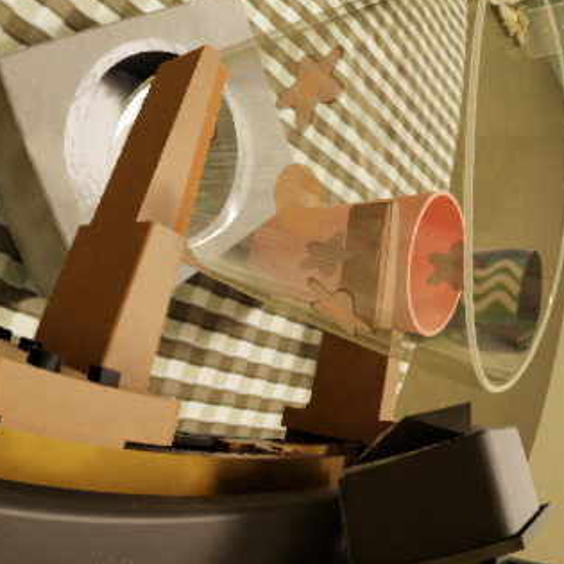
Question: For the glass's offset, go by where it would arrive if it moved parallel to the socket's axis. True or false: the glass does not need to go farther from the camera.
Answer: False

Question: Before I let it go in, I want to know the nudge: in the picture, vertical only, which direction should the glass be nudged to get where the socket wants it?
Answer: Up

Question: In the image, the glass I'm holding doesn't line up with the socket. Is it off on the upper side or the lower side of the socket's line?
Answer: lower

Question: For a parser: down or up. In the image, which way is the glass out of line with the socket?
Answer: down

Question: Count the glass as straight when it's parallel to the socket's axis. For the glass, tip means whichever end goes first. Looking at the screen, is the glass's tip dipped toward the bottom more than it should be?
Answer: No

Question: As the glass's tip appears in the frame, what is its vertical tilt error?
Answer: Tip tilted up
